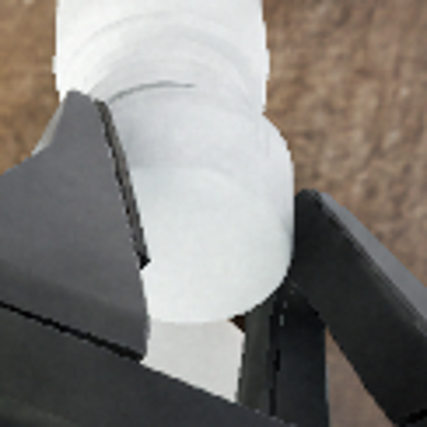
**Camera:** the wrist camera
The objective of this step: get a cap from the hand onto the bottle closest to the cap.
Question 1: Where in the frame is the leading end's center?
(184, 167)
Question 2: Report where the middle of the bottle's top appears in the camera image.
(164, 150)
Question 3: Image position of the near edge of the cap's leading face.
(180, 85)
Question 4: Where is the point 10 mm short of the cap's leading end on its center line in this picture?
(180, 220)
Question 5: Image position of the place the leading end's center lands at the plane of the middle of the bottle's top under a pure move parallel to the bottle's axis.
(183, 149)
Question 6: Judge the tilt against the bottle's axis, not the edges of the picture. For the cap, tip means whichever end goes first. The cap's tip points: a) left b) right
b
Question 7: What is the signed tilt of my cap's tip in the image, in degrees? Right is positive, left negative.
5°
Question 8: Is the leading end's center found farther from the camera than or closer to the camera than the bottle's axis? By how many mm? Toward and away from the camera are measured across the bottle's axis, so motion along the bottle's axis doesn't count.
0 mm
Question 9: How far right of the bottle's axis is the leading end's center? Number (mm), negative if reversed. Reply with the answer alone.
+3
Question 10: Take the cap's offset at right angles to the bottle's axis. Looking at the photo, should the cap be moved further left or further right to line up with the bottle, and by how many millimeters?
Further left, 3 mm
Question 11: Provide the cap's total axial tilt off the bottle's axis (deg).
5 degrees
